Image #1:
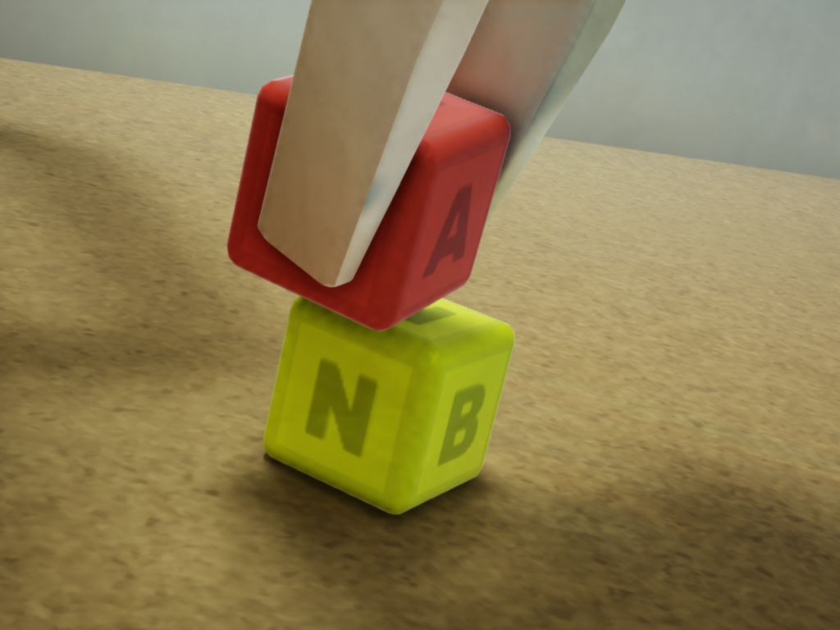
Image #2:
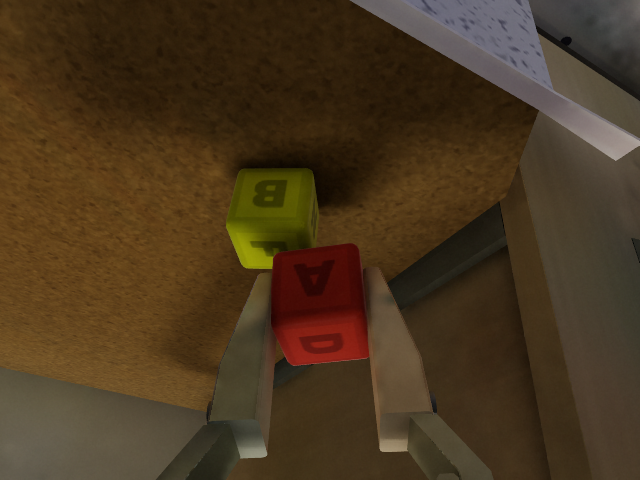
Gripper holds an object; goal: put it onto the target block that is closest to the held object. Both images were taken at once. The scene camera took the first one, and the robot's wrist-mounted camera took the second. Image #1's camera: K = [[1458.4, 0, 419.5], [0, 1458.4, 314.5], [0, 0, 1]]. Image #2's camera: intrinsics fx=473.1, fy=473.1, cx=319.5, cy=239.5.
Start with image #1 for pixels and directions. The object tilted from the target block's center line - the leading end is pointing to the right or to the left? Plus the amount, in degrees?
Left, 2 degrees
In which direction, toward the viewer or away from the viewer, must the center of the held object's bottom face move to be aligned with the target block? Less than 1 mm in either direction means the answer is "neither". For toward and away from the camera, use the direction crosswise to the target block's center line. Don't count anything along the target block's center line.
Away
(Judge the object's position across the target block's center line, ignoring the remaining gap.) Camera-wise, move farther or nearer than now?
Farther
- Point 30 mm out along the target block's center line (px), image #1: (443, 158)
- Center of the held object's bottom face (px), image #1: (348, 277)
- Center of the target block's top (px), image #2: (270, 250)
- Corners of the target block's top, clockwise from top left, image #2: (225, 227), (303, 228), (311, 271), (242, 269)
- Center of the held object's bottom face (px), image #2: (321, 270)
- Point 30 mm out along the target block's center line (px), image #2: (260, 313)
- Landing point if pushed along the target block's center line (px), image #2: (323, 253)
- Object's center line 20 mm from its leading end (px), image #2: (322, 311)
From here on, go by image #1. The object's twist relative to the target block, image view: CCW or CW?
CCW
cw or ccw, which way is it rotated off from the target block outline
ccw
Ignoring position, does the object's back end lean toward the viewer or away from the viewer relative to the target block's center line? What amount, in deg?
Toward, 8 degrees
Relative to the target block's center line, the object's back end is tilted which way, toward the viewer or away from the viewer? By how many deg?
Toward, 8 degrees
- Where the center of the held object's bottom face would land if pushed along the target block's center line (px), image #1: (338, 322)
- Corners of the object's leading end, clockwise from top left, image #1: (220, 264), (319, 223), (467, 289), (380, 339)
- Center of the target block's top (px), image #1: (408, 308)
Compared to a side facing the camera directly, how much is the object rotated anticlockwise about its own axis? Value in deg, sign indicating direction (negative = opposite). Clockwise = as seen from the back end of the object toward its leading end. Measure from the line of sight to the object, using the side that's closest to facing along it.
-26
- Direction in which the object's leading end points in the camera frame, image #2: [-0.02, -0.75, 0.66]
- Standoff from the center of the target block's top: 9 mm
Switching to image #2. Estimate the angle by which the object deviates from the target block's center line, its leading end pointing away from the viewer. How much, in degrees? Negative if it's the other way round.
6
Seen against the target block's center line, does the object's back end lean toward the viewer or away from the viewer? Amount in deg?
Toward, 6 degrees
